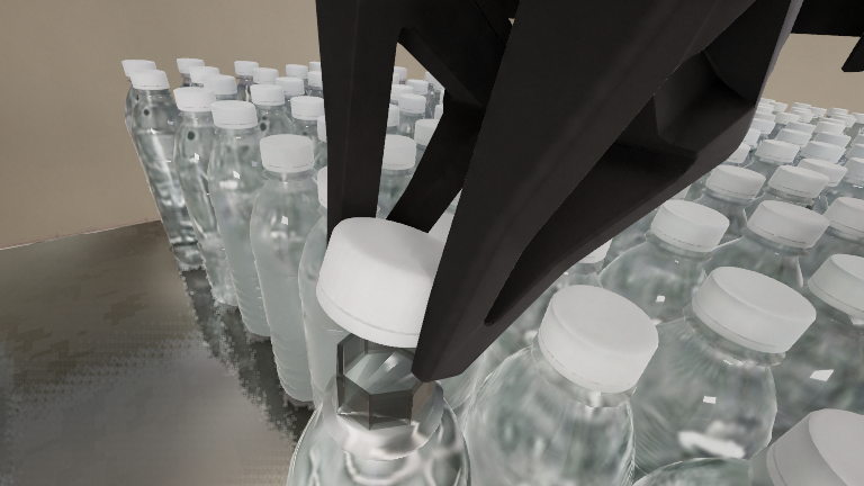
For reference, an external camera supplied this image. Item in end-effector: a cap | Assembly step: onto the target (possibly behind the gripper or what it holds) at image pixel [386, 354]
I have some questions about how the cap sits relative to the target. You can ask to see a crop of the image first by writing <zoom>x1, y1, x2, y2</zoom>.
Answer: <zoom>230, 190, 520, 480</zoom>
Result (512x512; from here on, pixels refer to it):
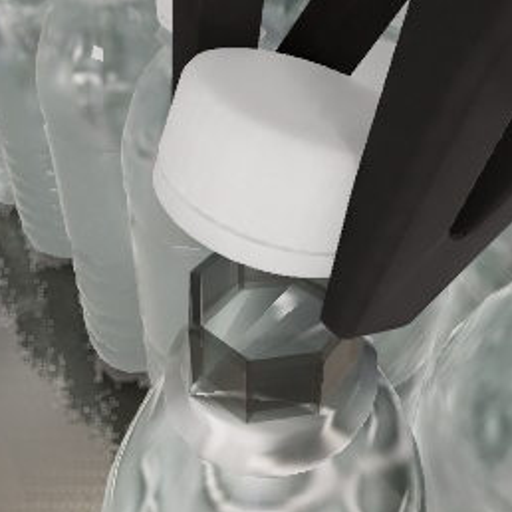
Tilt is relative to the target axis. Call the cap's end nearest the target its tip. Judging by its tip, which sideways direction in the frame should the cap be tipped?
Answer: Right
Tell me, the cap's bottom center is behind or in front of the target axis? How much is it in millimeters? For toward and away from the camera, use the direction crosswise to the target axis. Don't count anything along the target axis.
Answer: Behind, 1.7 mm
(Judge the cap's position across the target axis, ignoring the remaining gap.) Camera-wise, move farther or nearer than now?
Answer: Nearer
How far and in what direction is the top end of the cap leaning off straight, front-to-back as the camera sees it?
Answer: 12° away from the camera
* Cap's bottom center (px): [273, 200]
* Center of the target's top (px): [276, 290]
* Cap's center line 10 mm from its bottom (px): [300, 127]
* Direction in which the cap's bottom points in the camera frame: [-0.34, 0.89, 0.30]
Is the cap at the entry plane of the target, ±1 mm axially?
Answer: No
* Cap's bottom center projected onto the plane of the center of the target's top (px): [271, 280]
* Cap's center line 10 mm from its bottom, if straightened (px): [275, 133]
